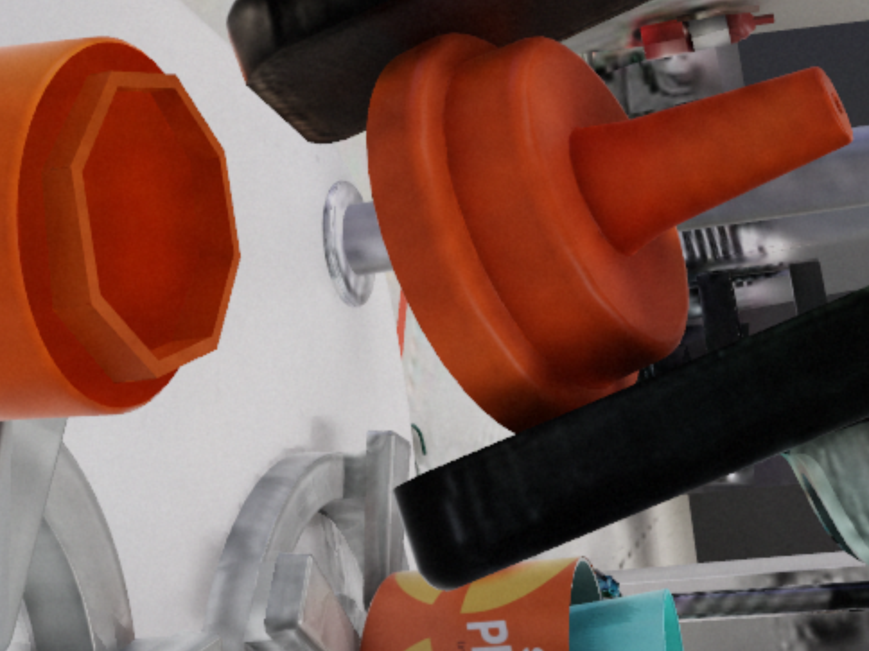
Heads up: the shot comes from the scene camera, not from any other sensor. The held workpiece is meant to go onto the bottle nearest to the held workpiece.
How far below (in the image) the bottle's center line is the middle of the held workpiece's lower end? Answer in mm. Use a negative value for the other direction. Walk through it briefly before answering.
Leading end at [490, 240], bottle at [168, 219]
Gap along the axis ≈ 30.9 mm
Pushed straight on, it lands at [161, 287]
Its miss has a component of 66.1 px down in the image
Scale that way ≈ 10.89 px/mm
Offset = 66.1 / 10.89 = 6.1 mm
Answer: 6.1

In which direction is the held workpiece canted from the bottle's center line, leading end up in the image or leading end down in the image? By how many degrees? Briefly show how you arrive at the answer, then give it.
Leading end at [490, 240]
30 mm back along its center line: [816, 86]
If it were straight, that would be at [852, 189]
The difference has a component of 107.0 px up in the image
At about 12.95 px/mm, that's 107.0 / 12.95 = 8.3 mm
Its tail end leans asin(8.3 / 30) = 16° that way, so its leading end points down in the image
Answer: 16° down

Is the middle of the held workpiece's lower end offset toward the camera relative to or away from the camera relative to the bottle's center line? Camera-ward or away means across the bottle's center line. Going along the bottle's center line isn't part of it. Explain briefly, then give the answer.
Leading end at [490, 240], bottle at [168, 219]
Gap along the axis ≈ 30.9 mm
Pushed straight on, it lands at [161, 287]
Its miss has a component of 15.3 px toward the camera
Scale that way ≈ 5.69 px/mm
Offset = 15.3 / 5.69 = 2.7 mm
Answer: Toward

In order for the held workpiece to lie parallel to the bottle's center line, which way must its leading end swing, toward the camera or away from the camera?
Toward
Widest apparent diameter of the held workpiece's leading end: 418 px
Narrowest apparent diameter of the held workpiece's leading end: 189 px
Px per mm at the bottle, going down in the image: 10.7
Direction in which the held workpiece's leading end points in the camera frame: [-0.82, 0.43, 0.38]
